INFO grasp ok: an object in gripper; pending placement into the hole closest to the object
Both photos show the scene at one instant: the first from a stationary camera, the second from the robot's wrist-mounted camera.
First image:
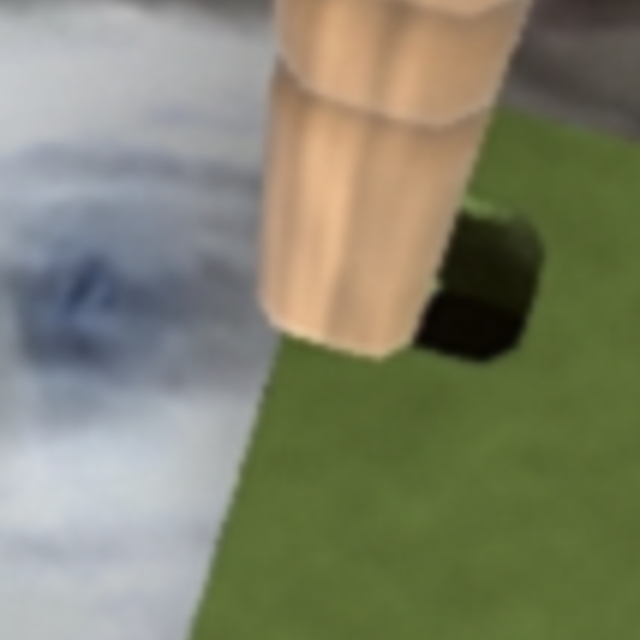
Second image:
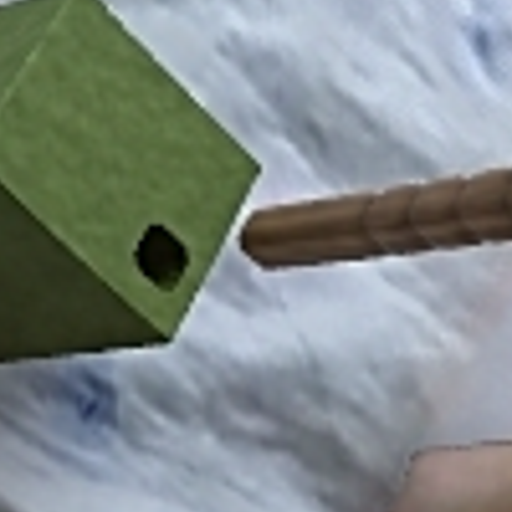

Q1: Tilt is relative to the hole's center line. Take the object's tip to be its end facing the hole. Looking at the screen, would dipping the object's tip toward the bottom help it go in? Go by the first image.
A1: No

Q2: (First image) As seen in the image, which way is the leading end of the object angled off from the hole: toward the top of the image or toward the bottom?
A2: bottom

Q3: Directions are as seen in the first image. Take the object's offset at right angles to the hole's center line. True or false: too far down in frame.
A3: True

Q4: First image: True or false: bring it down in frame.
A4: False

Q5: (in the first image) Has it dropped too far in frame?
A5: Yes

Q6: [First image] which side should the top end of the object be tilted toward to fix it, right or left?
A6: left

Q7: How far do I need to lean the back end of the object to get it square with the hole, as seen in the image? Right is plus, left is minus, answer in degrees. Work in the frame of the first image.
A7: -6.8°

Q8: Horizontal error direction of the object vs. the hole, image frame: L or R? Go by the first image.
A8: L

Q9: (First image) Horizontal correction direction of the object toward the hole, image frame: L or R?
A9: R
